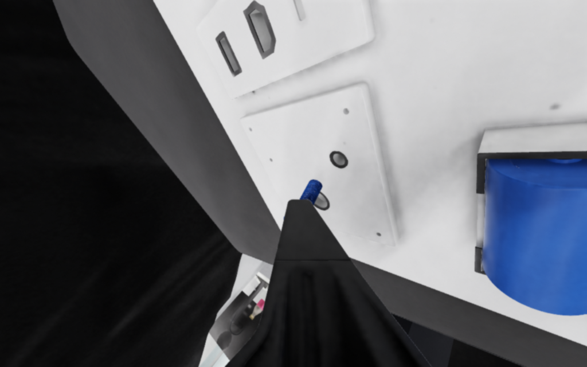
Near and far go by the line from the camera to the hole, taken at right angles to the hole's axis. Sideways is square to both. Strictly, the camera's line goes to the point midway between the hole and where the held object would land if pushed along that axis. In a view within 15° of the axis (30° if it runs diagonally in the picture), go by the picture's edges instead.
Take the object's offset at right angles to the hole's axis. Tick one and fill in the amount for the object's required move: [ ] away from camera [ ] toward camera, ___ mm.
Toward camera, 3 mm
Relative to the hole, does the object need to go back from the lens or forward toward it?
Forward toward the lens, 3 mm.
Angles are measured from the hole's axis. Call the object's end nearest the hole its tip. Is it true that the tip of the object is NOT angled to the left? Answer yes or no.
no
